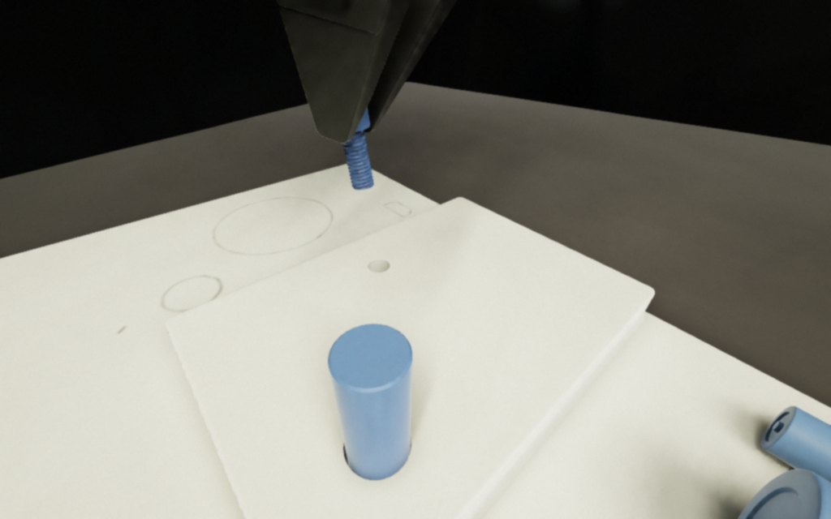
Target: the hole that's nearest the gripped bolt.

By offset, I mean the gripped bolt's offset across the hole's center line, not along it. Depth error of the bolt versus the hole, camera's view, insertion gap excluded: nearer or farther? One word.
farther
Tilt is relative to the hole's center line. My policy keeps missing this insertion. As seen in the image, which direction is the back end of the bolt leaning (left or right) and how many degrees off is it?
Left, 7.0 degrees
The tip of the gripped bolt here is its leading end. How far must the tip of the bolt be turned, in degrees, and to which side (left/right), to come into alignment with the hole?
7.0 degrees, left
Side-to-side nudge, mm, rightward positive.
4.2 mm
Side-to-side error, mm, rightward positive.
-4.2 mm
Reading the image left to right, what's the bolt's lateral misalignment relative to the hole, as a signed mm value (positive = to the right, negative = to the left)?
-4.2 mm
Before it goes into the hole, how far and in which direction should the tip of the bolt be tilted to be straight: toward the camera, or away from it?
4.0° away from the camera
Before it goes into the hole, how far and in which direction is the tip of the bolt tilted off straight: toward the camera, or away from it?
4.0° toward the camera
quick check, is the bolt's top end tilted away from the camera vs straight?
yes
